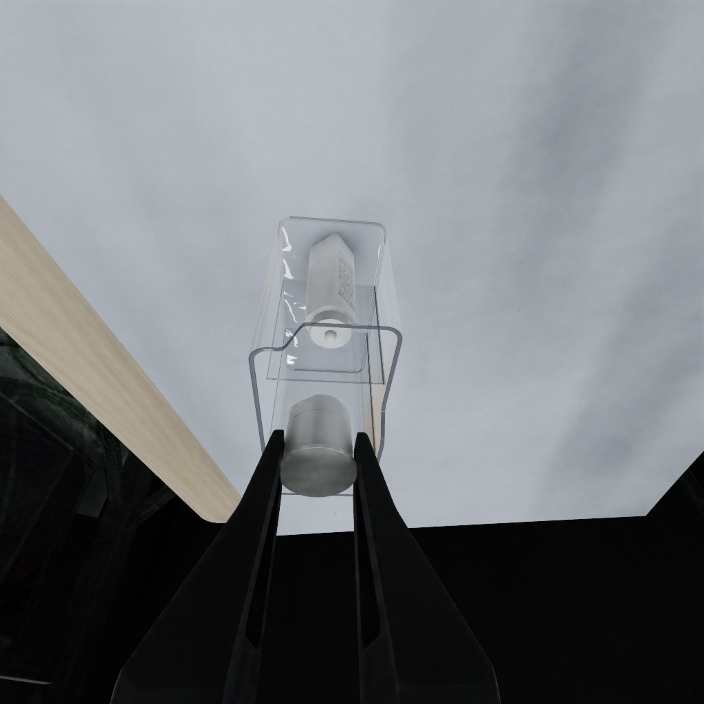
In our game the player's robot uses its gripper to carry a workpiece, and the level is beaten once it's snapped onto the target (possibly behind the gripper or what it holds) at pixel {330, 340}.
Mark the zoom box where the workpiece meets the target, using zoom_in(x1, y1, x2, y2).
zoom_in(220, 300, 440, 520)
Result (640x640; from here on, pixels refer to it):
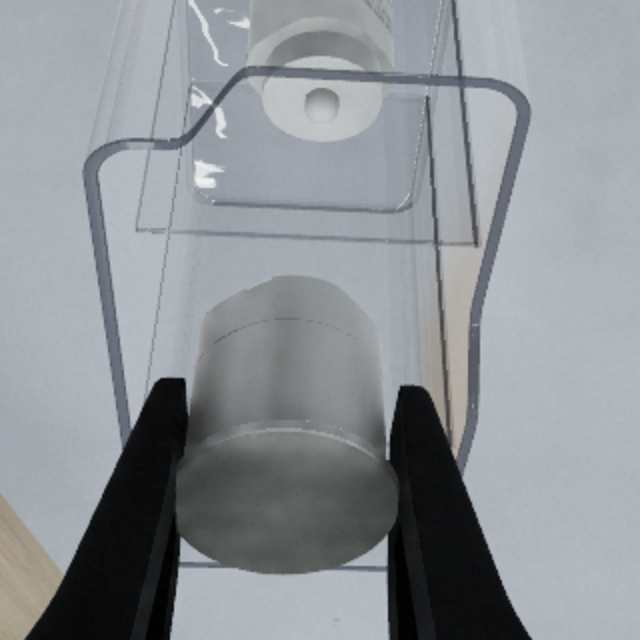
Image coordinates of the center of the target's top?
(321, 117)
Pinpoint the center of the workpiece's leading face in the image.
(290, 342)
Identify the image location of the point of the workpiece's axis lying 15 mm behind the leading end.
(286, 431)
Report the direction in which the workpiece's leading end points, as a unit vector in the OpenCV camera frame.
[-0.04, -0.60, 0.80]
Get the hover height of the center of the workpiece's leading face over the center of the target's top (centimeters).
4.2
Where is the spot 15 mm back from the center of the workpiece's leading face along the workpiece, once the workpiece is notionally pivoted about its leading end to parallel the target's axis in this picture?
(285, 443)
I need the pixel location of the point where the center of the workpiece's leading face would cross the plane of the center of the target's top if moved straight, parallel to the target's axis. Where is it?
(300, 116)
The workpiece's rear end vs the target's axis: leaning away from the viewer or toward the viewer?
toward
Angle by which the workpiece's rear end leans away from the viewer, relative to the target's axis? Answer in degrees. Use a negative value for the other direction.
-10
